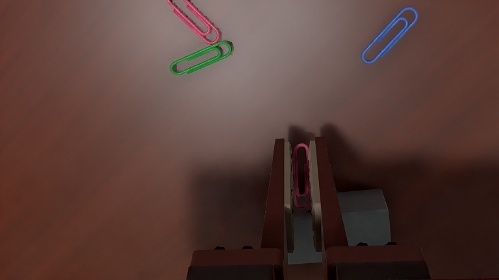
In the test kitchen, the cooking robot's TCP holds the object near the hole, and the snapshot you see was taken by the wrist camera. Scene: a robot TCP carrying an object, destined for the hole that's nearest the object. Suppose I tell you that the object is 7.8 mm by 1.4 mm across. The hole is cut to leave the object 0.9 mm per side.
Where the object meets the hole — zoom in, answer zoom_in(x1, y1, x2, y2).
zoom_in(240, 130, 350, 240)
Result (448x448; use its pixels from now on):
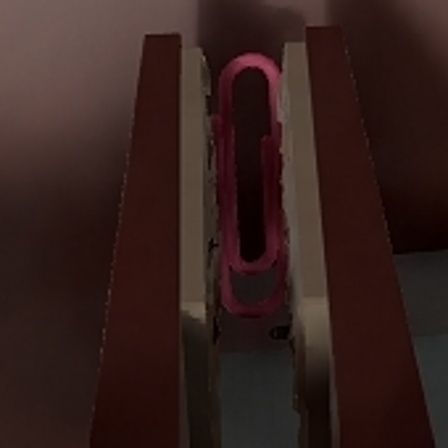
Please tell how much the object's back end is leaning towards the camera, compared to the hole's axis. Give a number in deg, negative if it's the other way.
2
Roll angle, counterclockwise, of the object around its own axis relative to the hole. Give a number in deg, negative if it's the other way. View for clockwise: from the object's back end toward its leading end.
19
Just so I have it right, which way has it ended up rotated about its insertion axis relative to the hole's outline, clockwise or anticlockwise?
Anticlockwise
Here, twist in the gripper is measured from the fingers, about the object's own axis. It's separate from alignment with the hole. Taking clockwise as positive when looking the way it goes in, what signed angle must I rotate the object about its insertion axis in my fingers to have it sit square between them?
17°
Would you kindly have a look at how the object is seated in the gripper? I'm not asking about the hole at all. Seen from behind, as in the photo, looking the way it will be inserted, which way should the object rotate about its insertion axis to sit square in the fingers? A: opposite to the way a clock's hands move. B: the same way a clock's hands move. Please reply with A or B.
B
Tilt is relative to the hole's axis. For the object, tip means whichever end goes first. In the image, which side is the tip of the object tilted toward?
Left
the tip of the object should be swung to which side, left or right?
right
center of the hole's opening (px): (320, 329)
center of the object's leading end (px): (255, 318)
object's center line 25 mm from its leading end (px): (244, 85)
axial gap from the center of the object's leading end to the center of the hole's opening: 1 mm
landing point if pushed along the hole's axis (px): (256, 328)
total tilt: 4°
